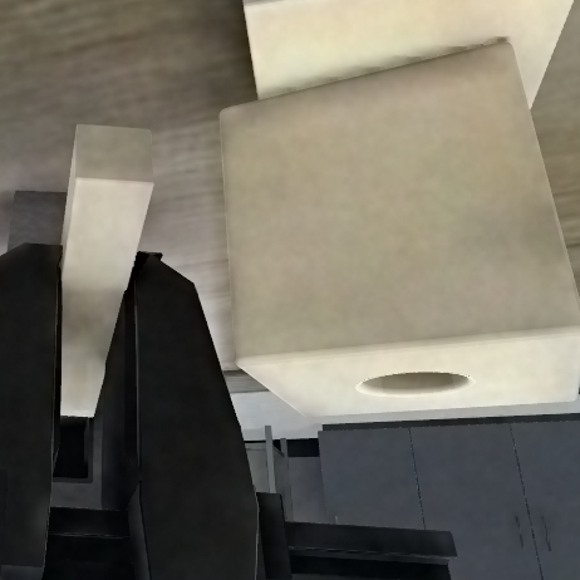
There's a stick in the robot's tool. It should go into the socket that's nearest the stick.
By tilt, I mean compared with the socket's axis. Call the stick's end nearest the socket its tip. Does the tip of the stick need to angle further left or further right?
Further right
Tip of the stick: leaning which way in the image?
Left
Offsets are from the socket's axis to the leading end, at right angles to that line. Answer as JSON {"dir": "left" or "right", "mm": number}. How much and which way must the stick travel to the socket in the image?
{"dir": "left", "mm": 1.8}
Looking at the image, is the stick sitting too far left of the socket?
No
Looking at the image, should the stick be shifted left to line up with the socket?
Yes
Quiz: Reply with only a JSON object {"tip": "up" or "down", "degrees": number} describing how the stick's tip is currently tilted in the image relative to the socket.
{"tip": "down", "degrees": 14}
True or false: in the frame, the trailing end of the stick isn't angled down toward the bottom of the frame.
True
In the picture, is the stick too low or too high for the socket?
It's too high in the picture.
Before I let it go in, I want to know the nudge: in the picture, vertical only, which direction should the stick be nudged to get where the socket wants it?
Down
